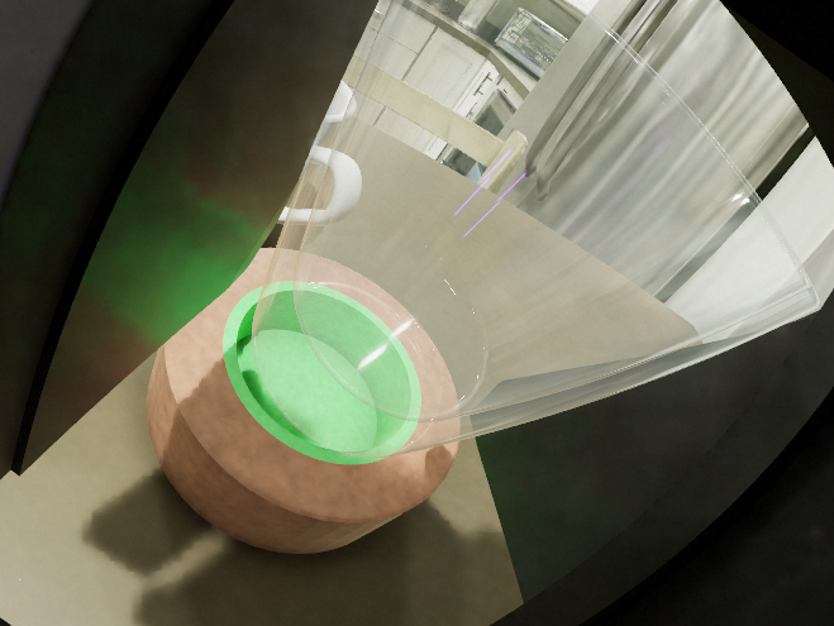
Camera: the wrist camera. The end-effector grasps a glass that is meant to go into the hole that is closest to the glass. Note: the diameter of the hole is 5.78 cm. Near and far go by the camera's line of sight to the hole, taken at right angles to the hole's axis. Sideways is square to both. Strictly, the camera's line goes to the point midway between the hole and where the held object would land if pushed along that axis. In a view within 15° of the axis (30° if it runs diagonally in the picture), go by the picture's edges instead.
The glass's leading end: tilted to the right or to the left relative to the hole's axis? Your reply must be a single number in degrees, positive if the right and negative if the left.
-5
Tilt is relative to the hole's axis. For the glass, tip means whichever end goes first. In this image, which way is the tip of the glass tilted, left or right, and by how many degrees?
Left, 5 degrees
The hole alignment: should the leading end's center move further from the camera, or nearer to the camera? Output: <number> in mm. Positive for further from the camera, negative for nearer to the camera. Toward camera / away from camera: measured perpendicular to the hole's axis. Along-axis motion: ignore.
20.0
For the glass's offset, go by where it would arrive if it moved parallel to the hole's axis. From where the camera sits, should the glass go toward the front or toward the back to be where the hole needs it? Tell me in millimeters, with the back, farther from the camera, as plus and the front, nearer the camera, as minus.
+20.0 mm
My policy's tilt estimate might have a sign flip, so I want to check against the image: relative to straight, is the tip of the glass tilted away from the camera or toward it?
The tip is tilted away from the camera.
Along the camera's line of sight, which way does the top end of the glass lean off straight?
Toward the camera
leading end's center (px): (353,355)
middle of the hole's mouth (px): (329,363)
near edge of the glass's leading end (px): (292,429)
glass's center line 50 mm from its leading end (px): (501,216)
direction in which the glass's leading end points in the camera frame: [-0.51, 0.57, 0.65]
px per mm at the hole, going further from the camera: 2.4
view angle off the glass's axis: 41 degrees
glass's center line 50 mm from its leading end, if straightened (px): (488,189)
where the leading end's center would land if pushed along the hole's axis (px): (305,411)
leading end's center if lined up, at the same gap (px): (374,306)
